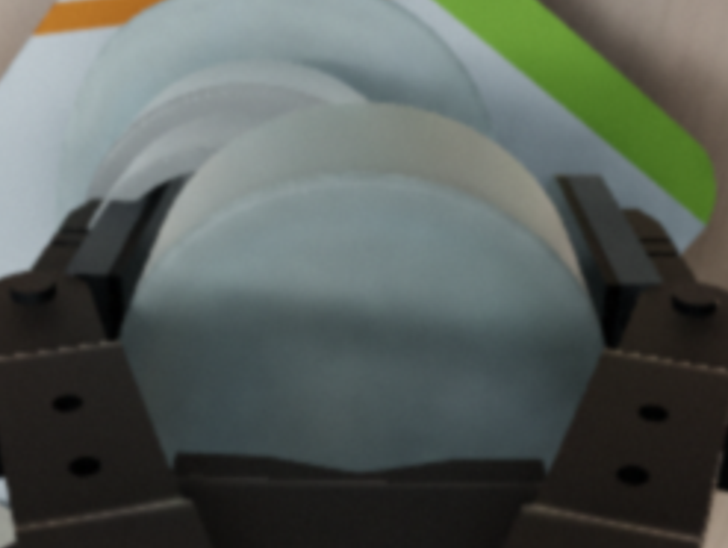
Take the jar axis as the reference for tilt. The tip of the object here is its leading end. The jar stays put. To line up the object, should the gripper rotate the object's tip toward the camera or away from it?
Rotate the tip 5.2° away from the camera.
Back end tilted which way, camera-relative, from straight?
Away from the camera.
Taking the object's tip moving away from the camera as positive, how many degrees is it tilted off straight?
-5.2°
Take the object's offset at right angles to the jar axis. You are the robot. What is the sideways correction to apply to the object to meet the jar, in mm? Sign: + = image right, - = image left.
-15.9 mm
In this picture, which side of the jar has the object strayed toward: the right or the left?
It has strayed toward the right.
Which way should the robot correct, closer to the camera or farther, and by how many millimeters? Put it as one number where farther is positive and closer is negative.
+5.4 mm
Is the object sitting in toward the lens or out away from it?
in
